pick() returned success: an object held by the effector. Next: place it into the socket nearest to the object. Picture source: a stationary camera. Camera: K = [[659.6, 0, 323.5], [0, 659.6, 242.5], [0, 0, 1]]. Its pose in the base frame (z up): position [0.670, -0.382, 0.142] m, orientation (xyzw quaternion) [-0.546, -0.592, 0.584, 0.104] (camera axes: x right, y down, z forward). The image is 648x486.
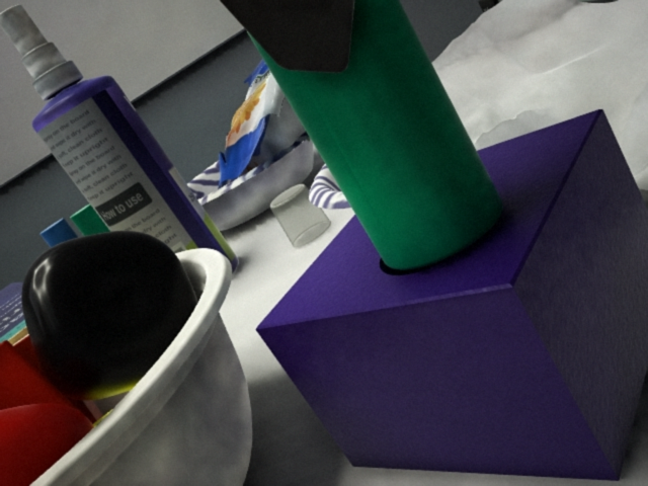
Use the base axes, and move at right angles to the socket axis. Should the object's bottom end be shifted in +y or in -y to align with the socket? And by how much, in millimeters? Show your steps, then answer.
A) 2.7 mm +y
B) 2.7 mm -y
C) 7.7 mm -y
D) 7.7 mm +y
Move right ≈ -1.4 mm, along [-0.47, 0.88, 0.00]
Move away from the camera ≈ 3.1 mm, along [-0.88, -0.47, 0.00]
y: -1.4 × 0.88 + 3.1 × -0.47 = -2.7 mm
So: B

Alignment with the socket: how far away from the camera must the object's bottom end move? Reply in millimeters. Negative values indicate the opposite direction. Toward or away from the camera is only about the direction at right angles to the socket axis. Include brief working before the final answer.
Bottom at [442, 232], socket at [436, 235]
Gap along the axis ≈ 1.2 mm
Pushed straight in, it lands at [444, 236]
Its miss has a component of 5.1 px toward the camera
Scale that way ≈ 1.67 px/mm
Offset = 5.1 / 1.67 = 3.1 mm
So: 3.1

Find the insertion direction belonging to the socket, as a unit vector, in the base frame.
[0.00, 0.00, -1.00]

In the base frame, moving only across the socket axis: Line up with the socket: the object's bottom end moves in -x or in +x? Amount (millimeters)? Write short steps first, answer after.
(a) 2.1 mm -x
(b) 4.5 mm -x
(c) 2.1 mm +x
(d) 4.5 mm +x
Move right ≈ -1.4 mm, along [-0.47, 0.88, 0.00]
Move away from the camera ≈ 3.1 mm, along [-0.88, -0.47, 0.00]
x: -1.4 × -0.47 + 3.1 × -0.88 = -2.1 mm
So: a

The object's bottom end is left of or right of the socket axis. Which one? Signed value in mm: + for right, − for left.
1.4

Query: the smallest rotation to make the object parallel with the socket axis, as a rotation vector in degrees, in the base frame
[0, 1, 0]
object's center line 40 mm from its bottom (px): [353, 72]
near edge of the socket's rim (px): [450, 259]
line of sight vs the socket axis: 68 degrees
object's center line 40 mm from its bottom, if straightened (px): [352, 73]
